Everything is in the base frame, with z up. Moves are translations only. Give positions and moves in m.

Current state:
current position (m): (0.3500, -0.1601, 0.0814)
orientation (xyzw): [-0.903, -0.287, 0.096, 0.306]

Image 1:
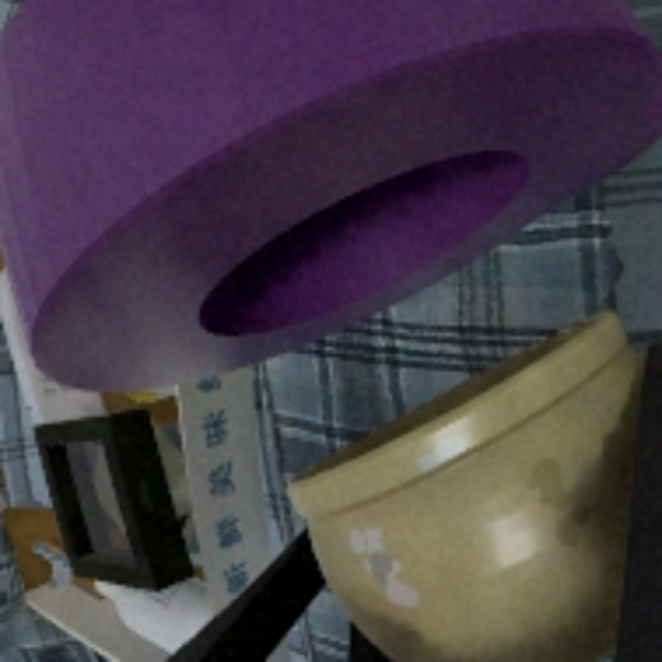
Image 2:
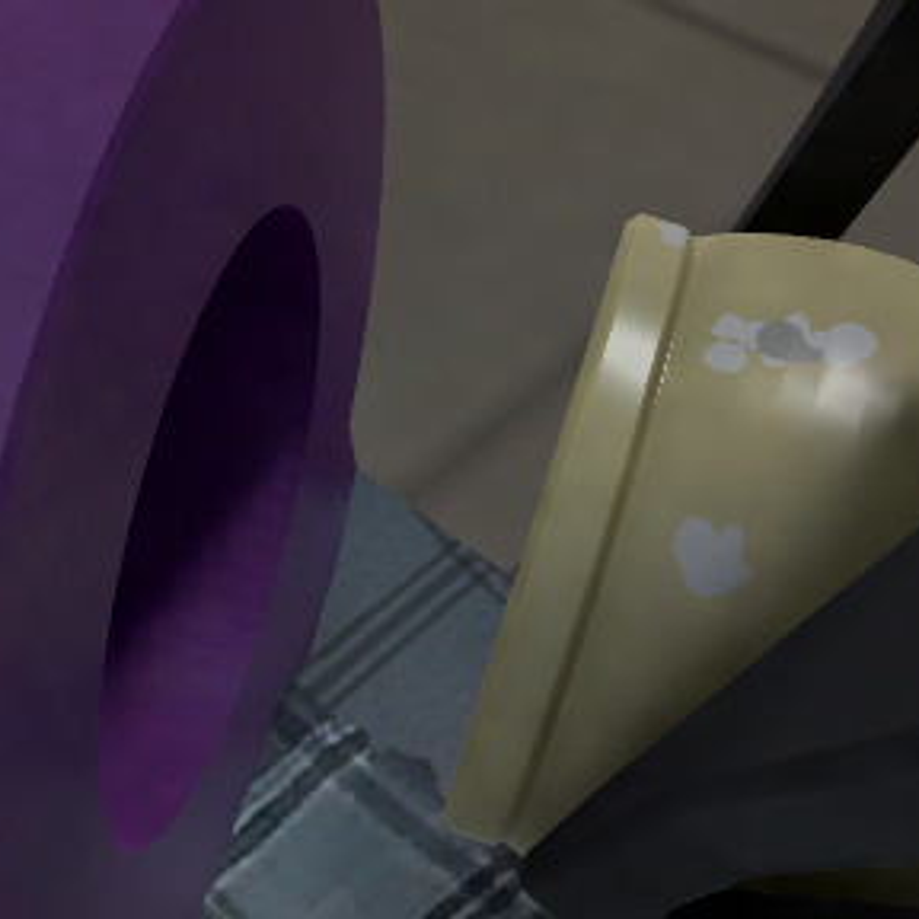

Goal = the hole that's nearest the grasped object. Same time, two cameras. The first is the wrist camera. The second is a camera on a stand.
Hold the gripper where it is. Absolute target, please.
(0.3500, -0.1601, 0.0814)
